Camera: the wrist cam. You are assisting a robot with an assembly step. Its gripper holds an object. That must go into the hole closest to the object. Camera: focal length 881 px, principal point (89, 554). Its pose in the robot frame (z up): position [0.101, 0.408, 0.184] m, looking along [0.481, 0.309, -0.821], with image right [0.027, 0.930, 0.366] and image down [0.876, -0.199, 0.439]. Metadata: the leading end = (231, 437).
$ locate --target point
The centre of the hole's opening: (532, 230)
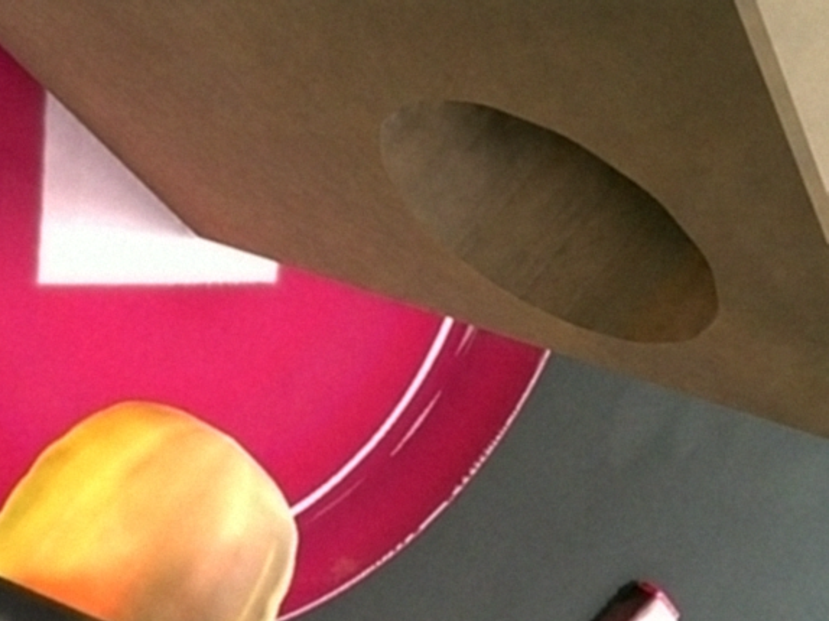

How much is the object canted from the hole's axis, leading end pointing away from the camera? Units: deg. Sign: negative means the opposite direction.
0
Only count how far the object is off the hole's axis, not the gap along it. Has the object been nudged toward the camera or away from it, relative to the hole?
Away from it
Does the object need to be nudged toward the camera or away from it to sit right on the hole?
Toward it
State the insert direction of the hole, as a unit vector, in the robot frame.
[-0.75, 0.66, 0.00]
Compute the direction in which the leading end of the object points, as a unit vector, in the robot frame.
[-0.75, 0.66, 0.00]
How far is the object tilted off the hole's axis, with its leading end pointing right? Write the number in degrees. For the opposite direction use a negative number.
0
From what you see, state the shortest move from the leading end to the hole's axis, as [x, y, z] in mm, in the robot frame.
[3.1, 3.5, 13.0]
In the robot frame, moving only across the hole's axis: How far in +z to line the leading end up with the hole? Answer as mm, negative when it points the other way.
13.0
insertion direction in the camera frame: [0.59, -0.79, -0.16]
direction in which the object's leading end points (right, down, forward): [0.60, -0.79, -0.16]
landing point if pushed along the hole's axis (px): (422, 188)
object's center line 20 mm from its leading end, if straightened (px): (128, 572)
